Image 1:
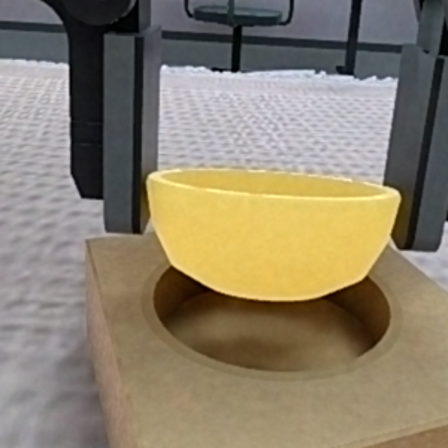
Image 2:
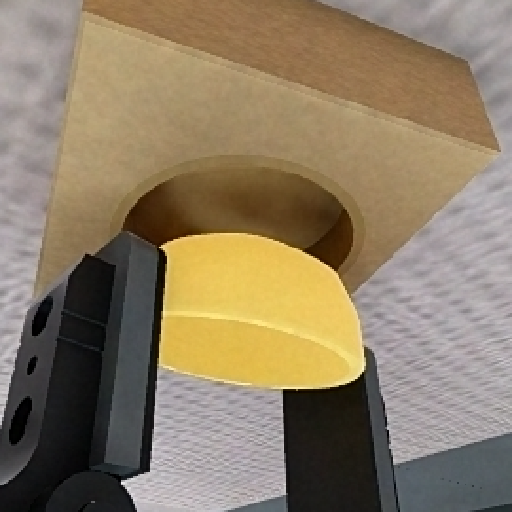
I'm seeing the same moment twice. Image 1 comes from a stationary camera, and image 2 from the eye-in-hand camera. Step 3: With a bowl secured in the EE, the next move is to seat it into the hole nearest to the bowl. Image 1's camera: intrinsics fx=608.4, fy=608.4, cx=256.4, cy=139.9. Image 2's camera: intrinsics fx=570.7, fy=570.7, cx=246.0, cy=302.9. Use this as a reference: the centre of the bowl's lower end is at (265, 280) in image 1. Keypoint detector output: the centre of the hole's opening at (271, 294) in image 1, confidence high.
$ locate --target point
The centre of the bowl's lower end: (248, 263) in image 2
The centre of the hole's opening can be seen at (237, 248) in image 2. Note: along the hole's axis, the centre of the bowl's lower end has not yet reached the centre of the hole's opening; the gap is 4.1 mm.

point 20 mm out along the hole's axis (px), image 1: (279, 204)
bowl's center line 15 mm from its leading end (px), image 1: (271, 205)
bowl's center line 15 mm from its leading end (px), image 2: (237, 333)
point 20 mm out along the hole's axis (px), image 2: (240, 333)
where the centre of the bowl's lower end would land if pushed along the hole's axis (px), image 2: (248, 247)
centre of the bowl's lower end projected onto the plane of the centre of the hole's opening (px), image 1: (264, 299)

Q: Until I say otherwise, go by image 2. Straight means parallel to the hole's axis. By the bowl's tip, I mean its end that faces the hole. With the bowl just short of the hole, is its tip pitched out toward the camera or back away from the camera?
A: Out toward the camera

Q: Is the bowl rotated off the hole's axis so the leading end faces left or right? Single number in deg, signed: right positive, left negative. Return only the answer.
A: 11

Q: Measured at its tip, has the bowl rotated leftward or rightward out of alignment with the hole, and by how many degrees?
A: Rightward, 11°

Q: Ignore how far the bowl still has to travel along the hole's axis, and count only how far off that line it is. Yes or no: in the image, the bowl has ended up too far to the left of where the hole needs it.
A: No

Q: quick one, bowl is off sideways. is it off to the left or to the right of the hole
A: to the right
